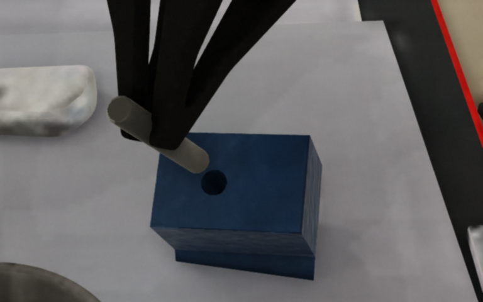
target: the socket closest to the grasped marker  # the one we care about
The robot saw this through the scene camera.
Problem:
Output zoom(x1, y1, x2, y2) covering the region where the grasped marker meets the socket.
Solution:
zoom(150, 120, 250, 220)
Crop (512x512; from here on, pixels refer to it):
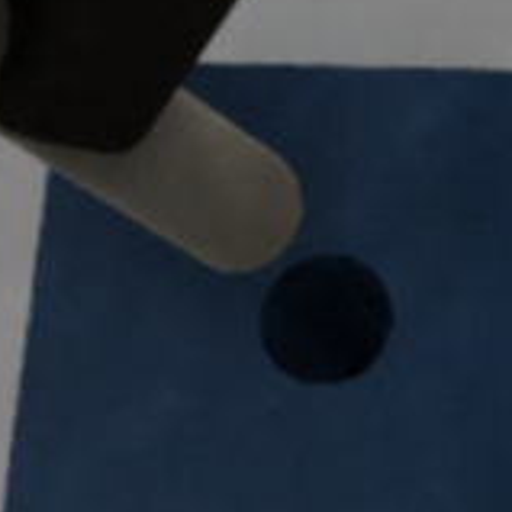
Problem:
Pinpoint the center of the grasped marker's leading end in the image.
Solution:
(245, 212)
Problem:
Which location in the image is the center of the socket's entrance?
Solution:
(325, 319)
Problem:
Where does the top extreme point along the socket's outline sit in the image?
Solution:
(326, 253)
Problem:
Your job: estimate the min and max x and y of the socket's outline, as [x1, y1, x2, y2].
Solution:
[259, 254, 393, 383]
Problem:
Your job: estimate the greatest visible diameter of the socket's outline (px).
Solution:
137
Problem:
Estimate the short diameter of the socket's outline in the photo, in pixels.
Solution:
125
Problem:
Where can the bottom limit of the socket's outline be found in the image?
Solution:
(325, 385)
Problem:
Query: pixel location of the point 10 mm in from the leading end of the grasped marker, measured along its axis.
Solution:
(192, 177)
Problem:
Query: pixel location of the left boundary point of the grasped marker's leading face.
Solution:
(185, 218)
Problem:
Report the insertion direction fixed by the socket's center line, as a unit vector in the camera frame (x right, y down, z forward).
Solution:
[0.20, 0.33, 0.92]
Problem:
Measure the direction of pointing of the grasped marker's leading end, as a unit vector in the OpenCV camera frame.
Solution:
[0.33, 0.25, 0.91]
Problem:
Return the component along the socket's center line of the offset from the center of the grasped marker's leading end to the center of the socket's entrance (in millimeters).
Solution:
20.9
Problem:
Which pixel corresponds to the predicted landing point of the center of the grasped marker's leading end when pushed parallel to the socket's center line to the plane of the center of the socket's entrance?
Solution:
(314, 303)
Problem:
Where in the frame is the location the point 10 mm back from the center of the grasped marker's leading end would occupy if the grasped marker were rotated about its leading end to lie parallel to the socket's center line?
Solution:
(210, 165)
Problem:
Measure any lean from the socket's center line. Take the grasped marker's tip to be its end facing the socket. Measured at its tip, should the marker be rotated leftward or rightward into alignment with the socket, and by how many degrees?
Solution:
Leftward, 7°
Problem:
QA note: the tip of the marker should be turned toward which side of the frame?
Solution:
Left
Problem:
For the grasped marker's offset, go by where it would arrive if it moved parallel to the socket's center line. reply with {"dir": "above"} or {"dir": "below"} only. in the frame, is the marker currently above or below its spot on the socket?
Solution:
{"dir": "above"}
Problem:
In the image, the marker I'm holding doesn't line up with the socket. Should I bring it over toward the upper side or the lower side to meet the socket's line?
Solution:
lower
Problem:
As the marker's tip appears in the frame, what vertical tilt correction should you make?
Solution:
Tip tilted down
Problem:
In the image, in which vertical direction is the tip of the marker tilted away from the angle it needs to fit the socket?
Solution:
Up
